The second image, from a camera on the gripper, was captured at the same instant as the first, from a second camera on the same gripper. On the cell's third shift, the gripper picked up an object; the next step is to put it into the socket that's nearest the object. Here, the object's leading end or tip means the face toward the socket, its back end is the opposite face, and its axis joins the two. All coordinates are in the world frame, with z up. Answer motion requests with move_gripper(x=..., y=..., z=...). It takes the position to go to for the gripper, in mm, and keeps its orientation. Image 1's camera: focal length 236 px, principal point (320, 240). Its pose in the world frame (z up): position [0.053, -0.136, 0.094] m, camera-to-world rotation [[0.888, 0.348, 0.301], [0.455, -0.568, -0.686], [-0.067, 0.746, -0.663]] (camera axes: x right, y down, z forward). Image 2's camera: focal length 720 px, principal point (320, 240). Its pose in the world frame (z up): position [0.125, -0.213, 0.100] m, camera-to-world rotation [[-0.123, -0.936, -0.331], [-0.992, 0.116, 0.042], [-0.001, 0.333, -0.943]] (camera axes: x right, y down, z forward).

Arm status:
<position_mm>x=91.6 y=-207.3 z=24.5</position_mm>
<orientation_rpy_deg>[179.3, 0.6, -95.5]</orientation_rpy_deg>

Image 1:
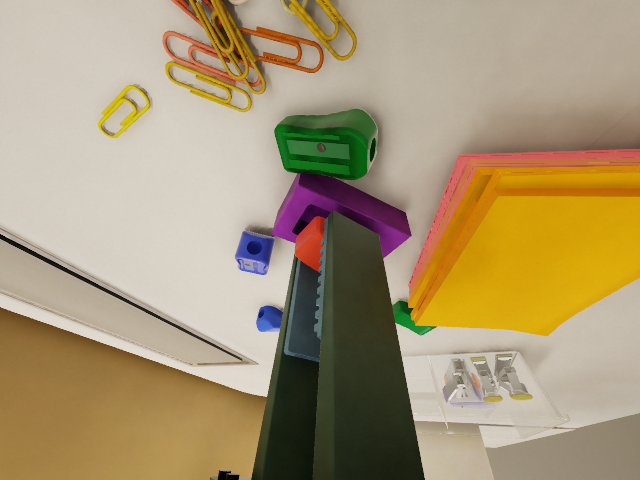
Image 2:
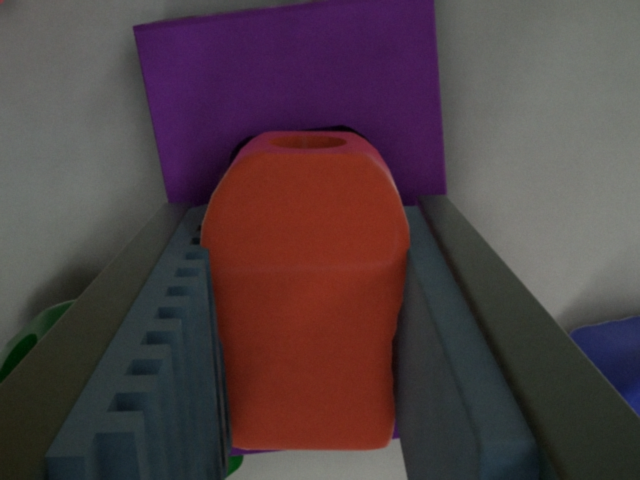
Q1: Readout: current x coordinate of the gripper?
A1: 91.6

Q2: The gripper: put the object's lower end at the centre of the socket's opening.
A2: move_gripper(x=89.9, y=-207.7, z=19.3)
